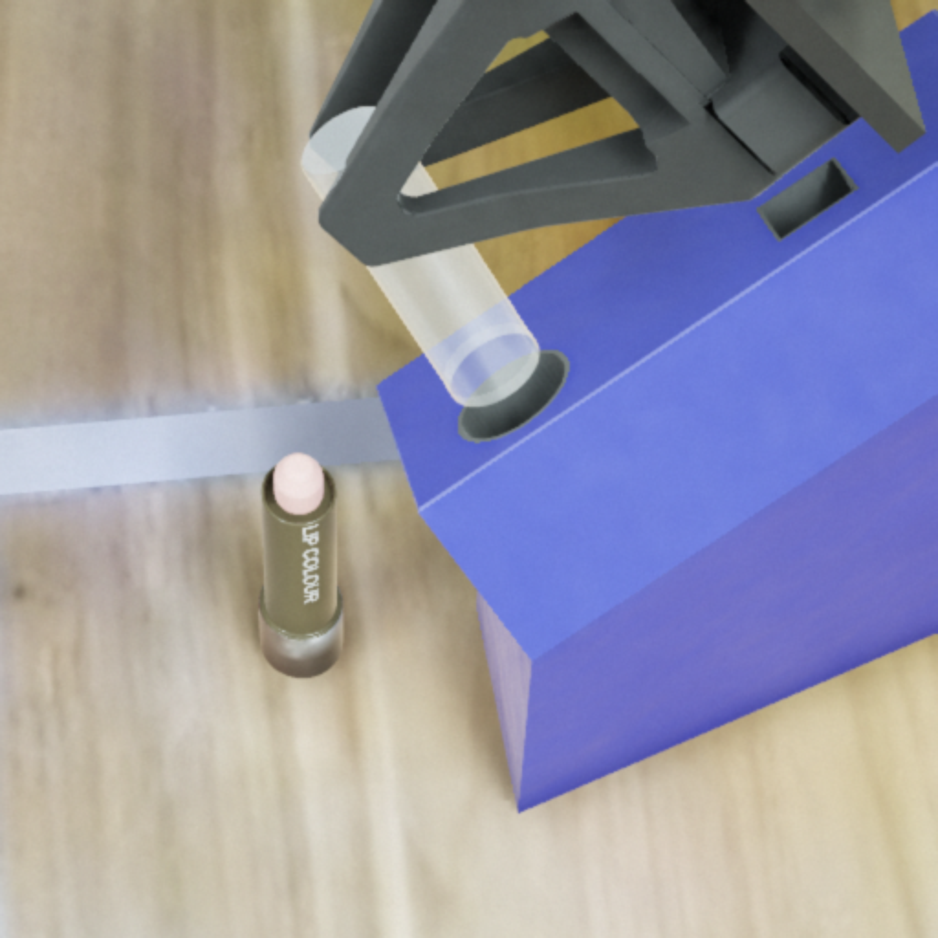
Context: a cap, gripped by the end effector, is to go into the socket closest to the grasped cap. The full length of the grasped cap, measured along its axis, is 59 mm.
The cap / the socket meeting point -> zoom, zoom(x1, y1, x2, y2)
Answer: zoom(310, 80, 760, 530)
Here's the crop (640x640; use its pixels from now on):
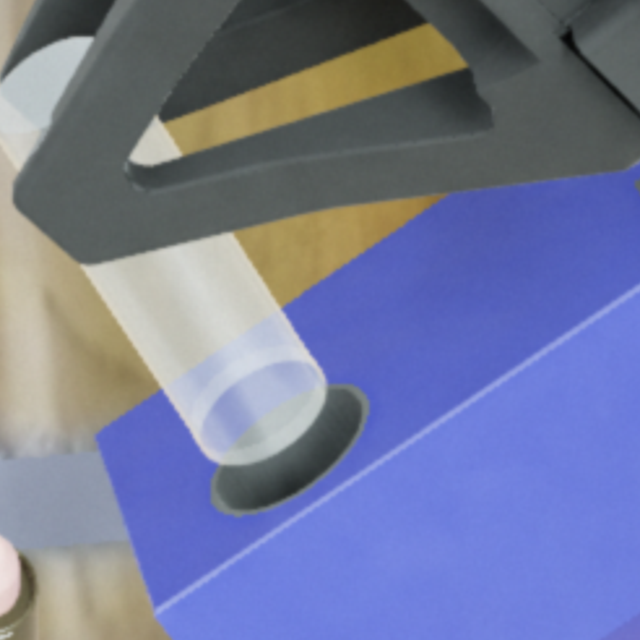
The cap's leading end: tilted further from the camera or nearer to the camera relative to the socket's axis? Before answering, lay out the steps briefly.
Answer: If it were straight, the cap would be seen about 65° from end-on
It's seen about 57° from end-on
Its rear end leans 65 - 57 = 8° nearer to the camera, so its leading end points further from the camera
Final answer: Further
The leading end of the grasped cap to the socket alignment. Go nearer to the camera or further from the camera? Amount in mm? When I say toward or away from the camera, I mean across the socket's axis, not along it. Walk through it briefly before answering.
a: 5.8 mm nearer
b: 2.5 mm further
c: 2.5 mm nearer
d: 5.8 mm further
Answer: Leading end at x=263, y=412, socket at x=289, y=449
Gap along the axis ≈ 9.3 mm
Pushed straight in, it lands at x=300, y=463
Its miss has a component of 18.2 px nearer to the camera
Scale that way ≈ 3.16 px/mm
Offset = 18.2 / 3.16 = 5.8 mm
Final answer: d
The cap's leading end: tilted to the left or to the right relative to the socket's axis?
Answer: Left
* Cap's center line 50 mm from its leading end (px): x=82, y=135
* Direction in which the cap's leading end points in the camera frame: [0.46, 0.69, 0.56]
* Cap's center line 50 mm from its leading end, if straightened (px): x=54, y=126
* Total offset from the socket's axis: 5.7 mm
